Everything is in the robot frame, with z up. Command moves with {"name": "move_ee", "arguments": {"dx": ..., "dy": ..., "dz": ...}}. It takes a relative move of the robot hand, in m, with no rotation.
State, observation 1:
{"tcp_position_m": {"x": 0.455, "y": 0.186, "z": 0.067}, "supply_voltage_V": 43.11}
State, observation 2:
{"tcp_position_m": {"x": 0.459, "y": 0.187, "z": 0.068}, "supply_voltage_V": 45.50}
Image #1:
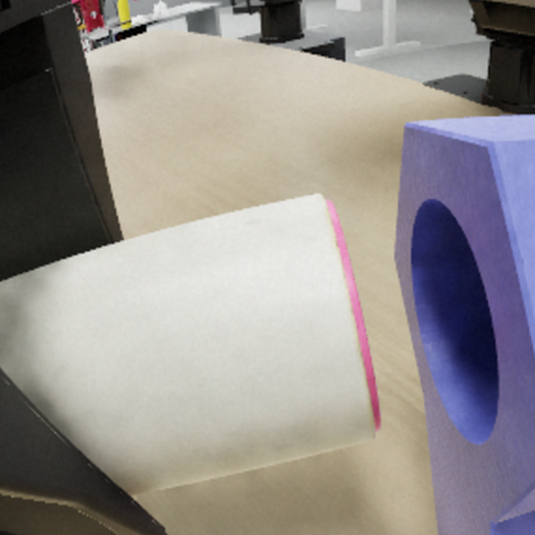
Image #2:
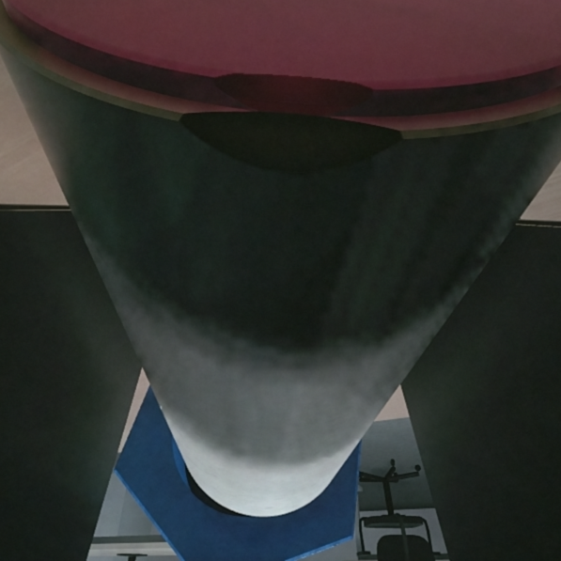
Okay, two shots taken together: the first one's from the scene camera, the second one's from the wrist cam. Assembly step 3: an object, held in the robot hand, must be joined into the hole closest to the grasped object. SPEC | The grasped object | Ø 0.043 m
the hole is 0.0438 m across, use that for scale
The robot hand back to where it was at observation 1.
{"name": "move_ee", "arguments": {"dx": -0.004, "dy": -0.001, "dz": -0.001}}
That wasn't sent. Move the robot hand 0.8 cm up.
{"name": "move_ee", "arguments": {"dx": 0.000, "dy": 0.000, "dz": 0.008}}
